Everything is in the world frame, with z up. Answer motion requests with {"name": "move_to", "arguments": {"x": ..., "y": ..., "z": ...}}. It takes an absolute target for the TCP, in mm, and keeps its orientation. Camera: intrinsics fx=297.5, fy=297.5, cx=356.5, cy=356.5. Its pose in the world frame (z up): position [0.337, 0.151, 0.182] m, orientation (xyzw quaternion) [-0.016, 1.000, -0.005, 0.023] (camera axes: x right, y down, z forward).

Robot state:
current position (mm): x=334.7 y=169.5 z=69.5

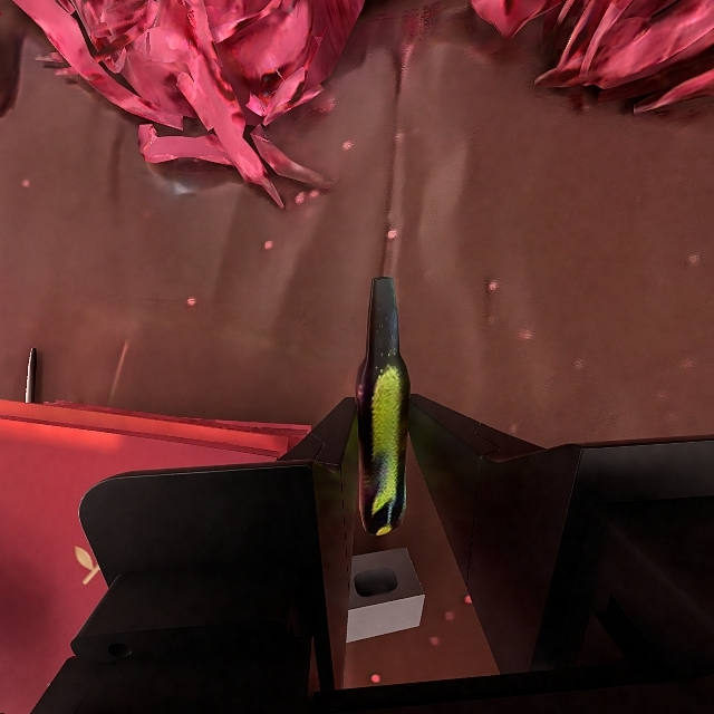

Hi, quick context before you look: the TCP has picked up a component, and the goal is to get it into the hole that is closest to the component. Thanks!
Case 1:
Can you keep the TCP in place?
{"name": "move_to", "arguments": {"x": 334.7, "y": 169.5, "z": 69.5}}
